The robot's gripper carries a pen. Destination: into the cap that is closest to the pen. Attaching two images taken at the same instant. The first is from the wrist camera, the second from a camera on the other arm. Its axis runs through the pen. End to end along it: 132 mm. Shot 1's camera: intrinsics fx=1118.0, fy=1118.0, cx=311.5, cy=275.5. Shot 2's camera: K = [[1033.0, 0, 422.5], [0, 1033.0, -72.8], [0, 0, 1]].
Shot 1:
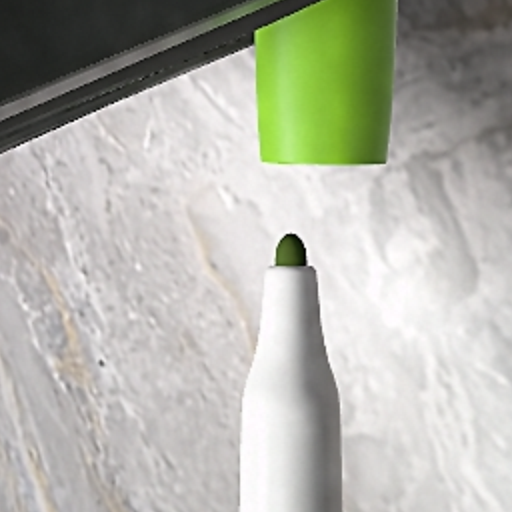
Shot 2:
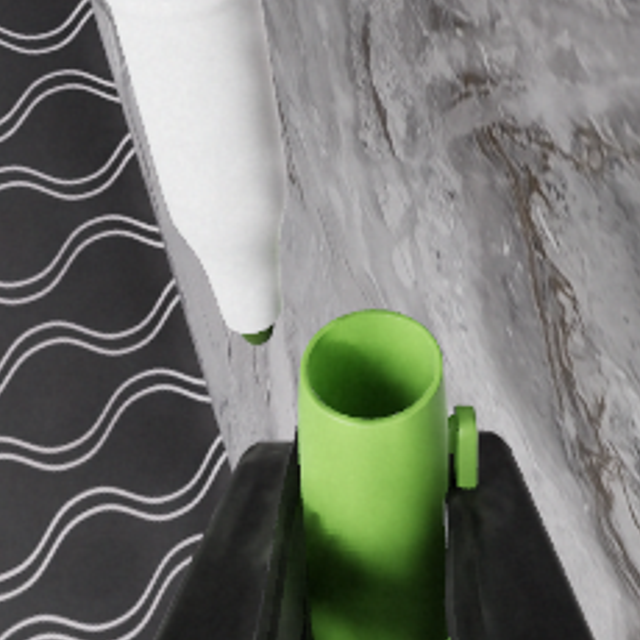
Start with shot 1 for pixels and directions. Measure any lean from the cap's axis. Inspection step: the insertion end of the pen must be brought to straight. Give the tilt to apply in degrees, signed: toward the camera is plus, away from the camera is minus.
5°
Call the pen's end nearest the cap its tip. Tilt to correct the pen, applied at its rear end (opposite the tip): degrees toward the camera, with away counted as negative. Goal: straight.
-5°
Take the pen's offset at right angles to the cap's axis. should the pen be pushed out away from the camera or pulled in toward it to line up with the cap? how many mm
pushed out away from the camera, 7.8 mm
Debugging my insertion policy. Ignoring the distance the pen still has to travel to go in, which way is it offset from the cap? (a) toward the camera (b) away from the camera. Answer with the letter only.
a
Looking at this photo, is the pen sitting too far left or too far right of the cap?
It's sitting too far left.
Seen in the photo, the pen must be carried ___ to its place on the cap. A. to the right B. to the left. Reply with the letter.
A
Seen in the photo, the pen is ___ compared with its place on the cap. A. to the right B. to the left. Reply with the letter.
B
